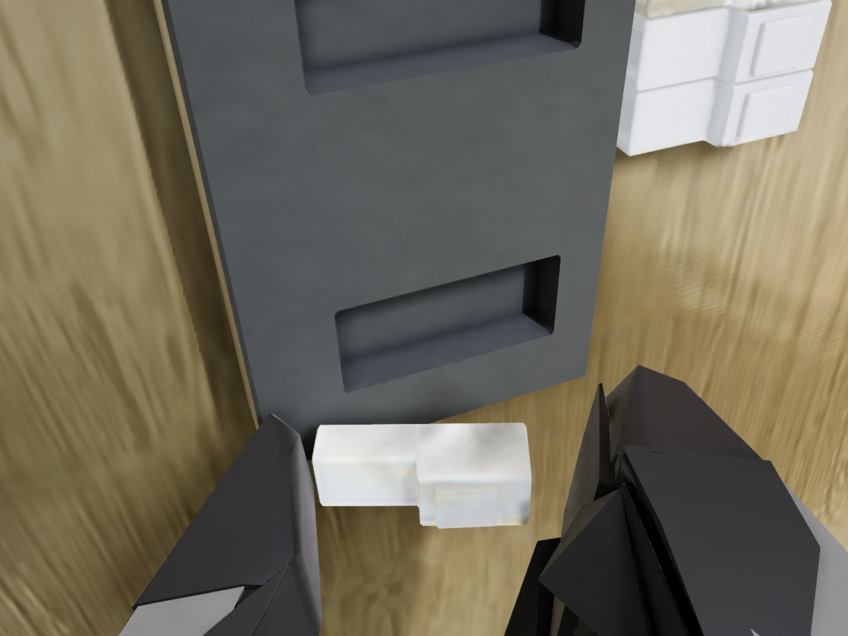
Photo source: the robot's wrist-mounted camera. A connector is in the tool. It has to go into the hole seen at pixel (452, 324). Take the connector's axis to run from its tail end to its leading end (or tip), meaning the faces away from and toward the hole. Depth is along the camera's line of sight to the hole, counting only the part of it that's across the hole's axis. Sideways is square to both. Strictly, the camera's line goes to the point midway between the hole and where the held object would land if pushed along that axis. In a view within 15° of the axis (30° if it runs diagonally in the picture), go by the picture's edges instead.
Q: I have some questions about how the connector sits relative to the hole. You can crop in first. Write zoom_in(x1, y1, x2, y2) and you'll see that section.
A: zoom_in(150, 70, 660, 580)
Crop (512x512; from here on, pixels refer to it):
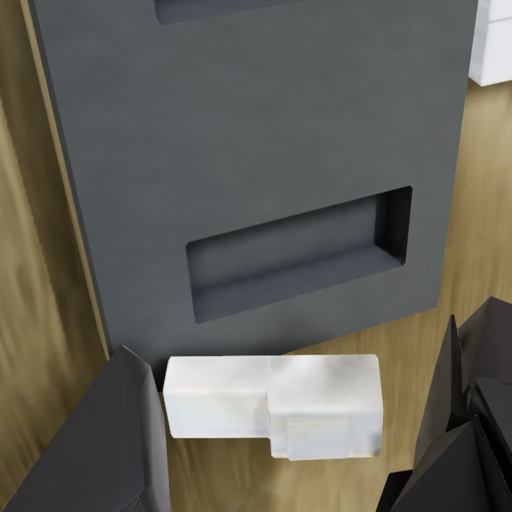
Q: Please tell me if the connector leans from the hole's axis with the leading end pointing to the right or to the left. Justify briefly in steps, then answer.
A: Leading end at x=274, y=378
10 mm back along its center line: x=271, y=442
If it were straight, that would be at x=305, y=437
The difference has a component of 30.9 px to the left
At about 8.59 px/mm, that's 30.9 / 8.59 = 3.6 mm
Its tail end leans asin(3.6 / 10) = 21° that way, so its leading end points to the right
So: Right
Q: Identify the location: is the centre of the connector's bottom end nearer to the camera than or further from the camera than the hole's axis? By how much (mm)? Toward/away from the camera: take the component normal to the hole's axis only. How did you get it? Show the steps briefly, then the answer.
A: Leading end at x=274, y=378, hole at x=304, y=255
Gap along the axis ≈ 7.8 mm
Pushed straight in, it lands at x=253, y=337
Its miss has a component of 45.1 px further from the camera
Scale that way ≈ 5.37 px/mm
Offset = 45.1 / 5.37 = 8.4 mm
So: Further, 8.4 mm
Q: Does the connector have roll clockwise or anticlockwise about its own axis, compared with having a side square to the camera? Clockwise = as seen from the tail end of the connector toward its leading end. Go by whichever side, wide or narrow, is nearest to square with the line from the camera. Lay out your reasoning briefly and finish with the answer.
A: Across its leading end, its midline runs from x=173, y=379 to x=376, y=377
Square to the camera, that would run from x=172, y=374 to x=375, y=382
So it's rolled about 4° anticlockwise
So: Anticlockwise
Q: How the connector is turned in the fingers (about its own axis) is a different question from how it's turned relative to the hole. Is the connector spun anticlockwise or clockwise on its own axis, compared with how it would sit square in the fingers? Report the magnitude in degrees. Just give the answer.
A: Anticlockwise, 1°
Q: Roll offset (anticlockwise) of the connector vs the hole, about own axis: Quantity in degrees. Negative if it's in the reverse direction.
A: 1
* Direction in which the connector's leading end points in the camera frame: [0.03, -0.62, 0.79]
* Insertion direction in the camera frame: [-0.36, -0.57, 0.74]
